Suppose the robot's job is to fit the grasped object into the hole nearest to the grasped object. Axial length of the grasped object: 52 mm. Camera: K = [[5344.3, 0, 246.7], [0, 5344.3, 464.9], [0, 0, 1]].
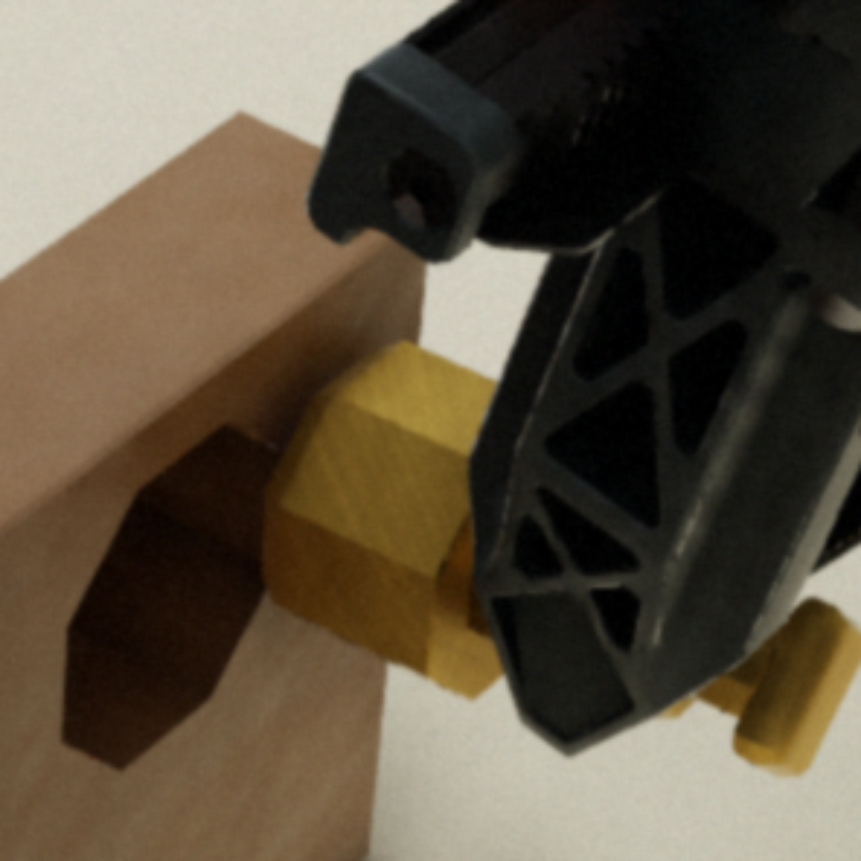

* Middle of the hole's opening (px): (175, 597)
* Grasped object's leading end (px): (335, 473)
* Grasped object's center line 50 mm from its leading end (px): (811, 694)
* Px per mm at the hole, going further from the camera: 5.1
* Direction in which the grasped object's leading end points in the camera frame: [-0.80, -0.38, 0.46]
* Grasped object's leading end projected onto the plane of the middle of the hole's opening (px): (314, 463)

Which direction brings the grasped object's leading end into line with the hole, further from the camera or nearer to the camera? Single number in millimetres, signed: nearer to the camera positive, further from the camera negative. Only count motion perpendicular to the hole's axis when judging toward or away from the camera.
13.1

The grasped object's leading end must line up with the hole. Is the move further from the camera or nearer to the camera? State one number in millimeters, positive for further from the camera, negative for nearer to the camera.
-13.1

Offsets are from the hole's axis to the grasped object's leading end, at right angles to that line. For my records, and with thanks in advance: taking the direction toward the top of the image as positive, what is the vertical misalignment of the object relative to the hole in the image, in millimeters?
+16.1 mm

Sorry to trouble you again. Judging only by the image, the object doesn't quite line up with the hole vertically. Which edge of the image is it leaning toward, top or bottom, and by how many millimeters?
Top, 16.1 mm
